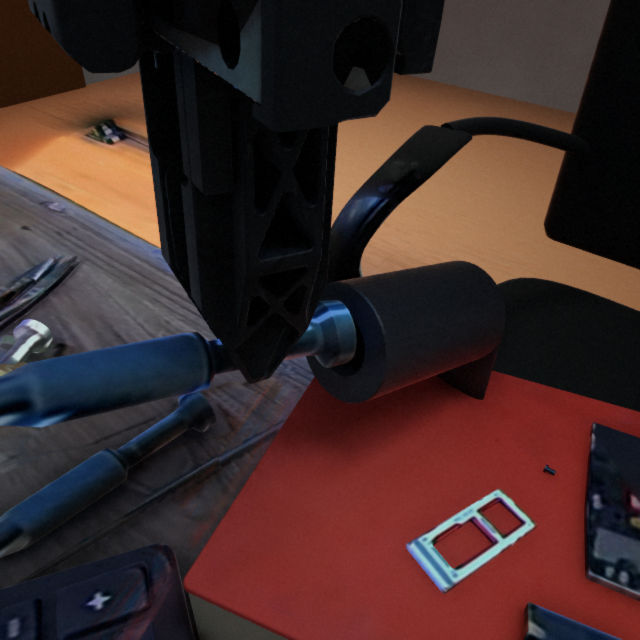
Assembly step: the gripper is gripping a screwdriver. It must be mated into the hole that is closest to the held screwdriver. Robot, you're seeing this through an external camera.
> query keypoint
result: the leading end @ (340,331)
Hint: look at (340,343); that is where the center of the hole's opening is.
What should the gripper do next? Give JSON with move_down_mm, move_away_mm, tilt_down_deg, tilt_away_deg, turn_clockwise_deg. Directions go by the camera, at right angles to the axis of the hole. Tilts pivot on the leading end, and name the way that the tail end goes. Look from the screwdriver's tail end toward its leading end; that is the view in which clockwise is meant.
{"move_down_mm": 3.4, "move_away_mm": 4.0, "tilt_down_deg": 3, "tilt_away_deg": -14, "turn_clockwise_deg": 0}
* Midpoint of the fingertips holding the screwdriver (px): (245,362)
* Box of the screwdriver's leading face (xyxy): [324, 299, 356, 362]
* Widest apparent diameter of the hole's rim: 67 px
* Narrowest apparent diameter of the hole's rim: 44 px
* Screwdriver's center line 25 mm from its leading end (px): (253,348)
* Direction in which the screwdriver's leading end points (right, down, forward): [0.89, -0.17, 0.43]
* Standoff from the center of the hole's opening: 3 mm
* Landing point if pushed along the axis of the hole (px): (346,329)
